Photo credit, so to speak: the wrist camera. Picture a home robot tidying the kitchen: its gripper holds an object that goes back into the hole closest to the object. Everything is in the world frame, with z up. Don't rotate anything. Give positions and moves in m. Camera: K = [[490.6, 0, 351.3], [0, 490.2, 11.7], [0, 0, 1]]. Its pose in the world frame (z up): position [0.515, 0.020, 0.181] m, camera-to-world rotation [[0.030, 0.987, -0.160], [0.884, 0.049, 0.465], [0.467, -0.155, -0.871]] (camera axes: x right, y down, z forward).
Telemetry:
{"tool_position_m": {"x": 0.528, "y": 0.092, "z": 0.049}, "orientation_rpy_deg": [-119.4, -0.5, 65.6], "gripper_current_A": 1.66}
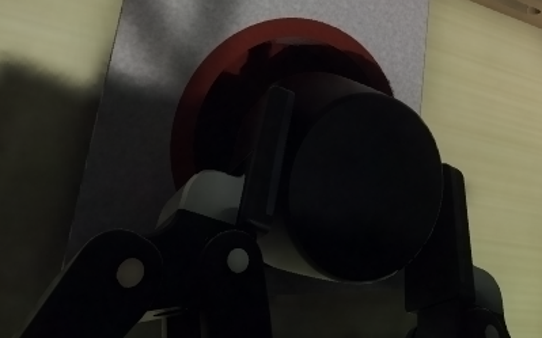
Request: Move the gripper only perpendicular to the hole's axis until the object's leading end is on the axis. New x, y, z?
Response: {"x": 0.518, "y": 0.087, "z": 0.049}
